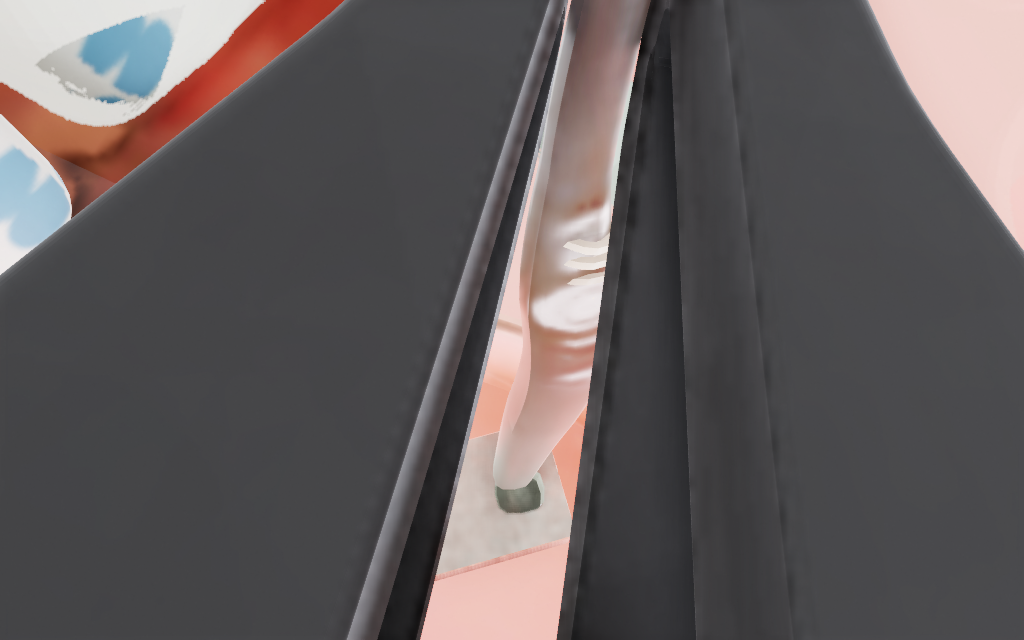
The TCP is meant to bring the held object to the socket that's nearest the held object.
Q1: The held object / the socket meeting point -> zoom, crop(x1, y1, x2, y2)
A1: crop(470, 440, 590, 560)
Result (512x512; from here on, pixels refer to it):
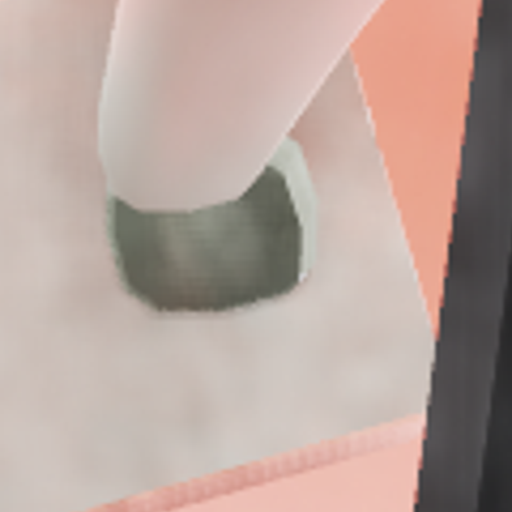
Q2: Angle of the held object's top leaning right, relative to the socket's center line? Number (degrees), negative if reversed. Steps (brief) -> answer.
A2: Bottom at (180, 139)
20 mm back along its center line: (209, 46)
If it were straight, that would be at (198, 77)
The difference has a component of 11.7 px right
At about 22.84 px/mm, that's 11.7 / 22.84 = 0.5 mm
Its top leans asin(0.5 / 20) = 1° that way, so its bottom points left
Final answer: +1
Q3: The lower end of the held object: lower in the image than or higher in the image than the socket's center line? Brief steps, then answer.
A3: Bottom at (180, 139), socket at (211, 216)
Gap along the axis ≈ 5.2 mm
Pushed straight in, it lands at (175, 154)
Its miss has a component of 62.1 px up in the image
Scale that way ≈ 20.31 px/mm
Offset = 62.1 / 20.31 = 3.1 mm
Final answer: Higher
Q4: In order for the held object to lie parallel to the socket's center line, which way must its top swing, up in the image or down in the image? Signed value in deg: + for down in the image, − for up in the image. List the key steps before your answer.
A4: Bottom at (180, 139)
20 mm back along its center line: (209, 46)
If it were straight, that would be at (198, 77)
The difference has a component of 31.2 px up in the image
At about 22.83 px/mm, that's 31.2 / 22.83 = 1.4 mm
Its top leans asin(1.4 / 20) = 4° that way, so its bottom points down in the image
Final answer: +4
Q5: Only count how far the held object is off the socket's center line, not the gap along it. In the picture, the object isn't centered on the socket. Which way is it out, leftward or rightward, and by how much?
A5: Leftward, 1.8 mm
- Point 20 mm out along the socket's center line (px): (232, 163)
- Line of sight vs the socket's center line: 7°
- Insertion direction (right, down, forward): [-0.04, 0.29, 0.96]
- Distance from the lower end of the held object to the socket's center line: 3.5 mm
